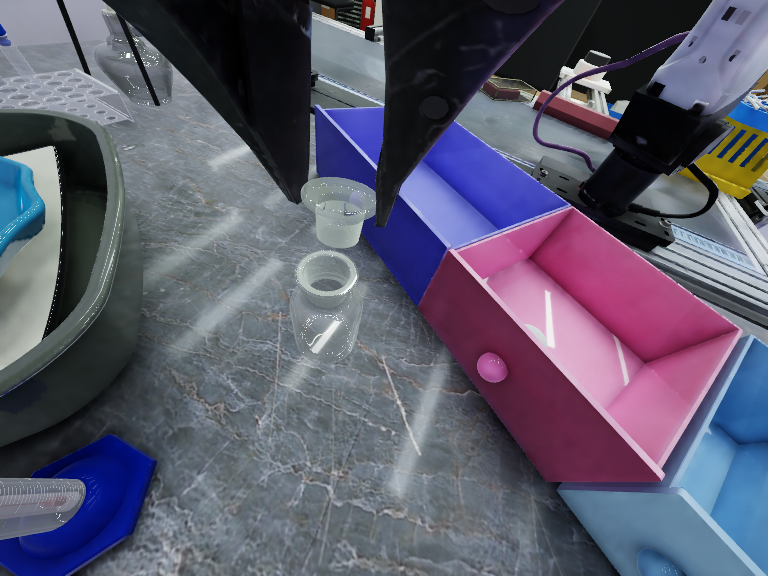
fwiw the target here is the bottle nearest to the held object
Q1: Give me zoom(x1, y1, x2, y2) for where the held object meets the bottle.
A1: zoom(300, 180, 440, 320)
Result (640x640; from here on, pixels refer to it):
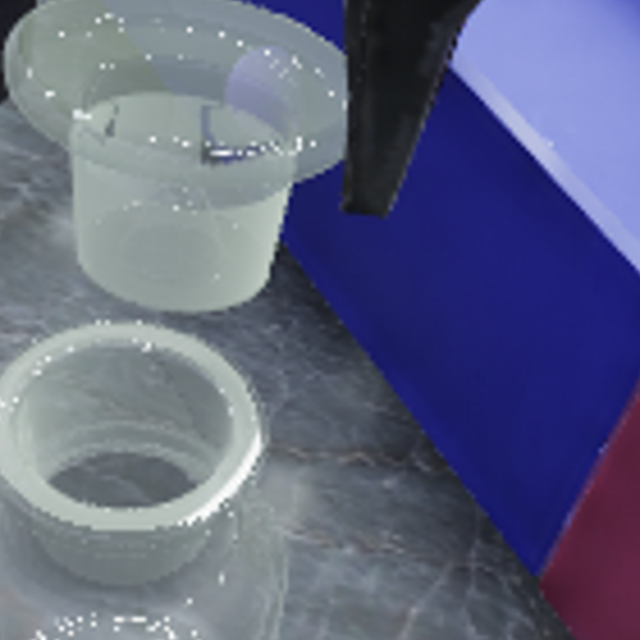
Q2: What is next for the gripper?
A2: Swing the held object's top 2.2 degrees left and 9.3 degrees to the near side, pivoting on its leading end. Move the held object 5.3 mm left and 14.5 mm to the near side. Then guide it straight in.
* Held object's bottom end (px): (174, 255)
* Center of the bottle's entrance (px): (124, 420)
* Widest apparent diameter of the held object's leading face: 195 px
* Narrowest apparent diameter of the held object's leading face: 107 px
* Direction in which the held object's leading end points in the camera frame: [-0.20, 0.71, 0.68]
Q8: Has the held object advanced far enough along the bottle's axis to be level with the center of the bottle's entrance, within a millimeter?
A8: No
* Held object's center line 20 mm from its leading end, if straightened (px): (182, 112)
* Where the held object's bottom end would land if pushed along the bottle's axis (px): (170, 333)
